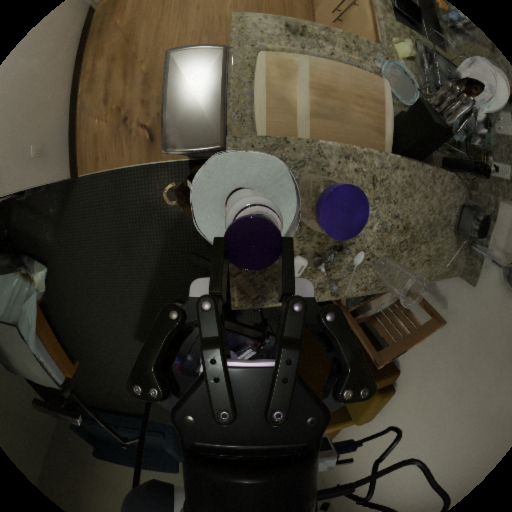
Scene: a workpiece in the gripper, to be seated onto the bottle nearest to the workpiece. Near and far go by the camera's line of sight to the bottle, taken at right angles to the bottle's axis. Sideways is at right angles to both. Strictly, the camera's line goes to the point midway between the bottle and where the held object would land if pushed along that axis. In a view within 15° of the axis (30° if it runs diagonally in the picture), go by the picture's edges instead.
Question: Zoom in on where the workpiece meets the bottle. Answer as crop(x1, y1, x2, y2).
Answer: crop(170, 180, 290, 300)
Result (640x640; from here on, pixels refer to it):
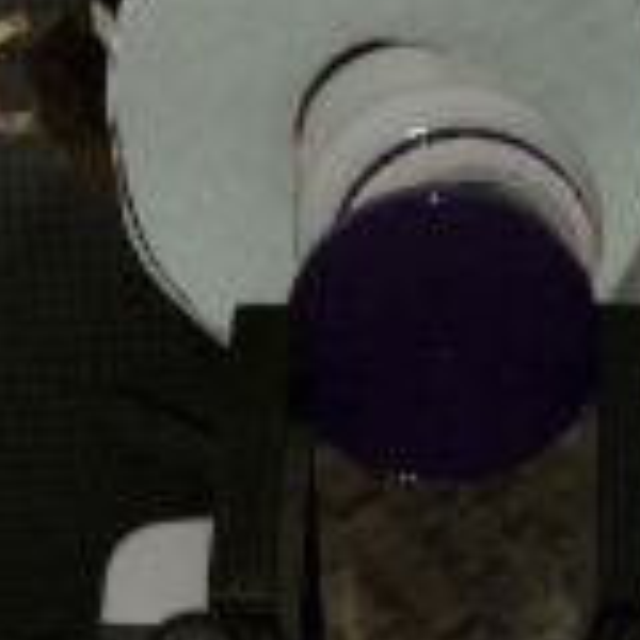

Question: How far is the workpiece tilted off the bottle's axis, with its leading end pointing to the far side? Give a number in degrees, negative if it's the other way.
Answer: -1

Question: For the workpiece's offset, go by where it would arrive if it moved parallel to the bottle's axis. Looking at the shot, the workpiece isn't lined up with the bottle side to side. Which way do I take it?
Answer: Right

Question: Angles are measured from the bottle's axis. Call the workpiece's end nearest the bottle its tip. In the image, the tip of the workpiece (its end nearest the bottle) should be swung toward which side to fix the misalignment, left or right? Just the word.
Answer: left

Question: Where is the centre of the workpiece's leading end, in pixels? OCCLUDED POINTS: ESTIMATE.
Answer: (442, 332)

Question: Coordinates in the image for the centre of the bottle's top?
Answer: (472, 280)

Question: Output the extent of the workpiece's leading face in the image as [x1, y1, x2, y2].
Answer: [285, 181, 597, 467]

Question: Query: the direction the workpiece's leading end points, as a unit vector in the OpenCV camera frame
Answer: [-0.01, -0.46, 0.89]

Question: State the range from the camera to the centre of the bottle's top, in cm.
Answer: 16.1 cm

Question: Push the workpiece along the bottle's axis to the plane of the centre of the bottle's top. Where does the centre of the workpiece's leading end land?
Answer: (423, 282)

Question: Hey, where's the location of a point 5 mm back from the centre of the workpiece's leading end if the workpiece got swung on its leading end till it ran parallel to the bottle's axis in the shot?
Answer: (447, 347)
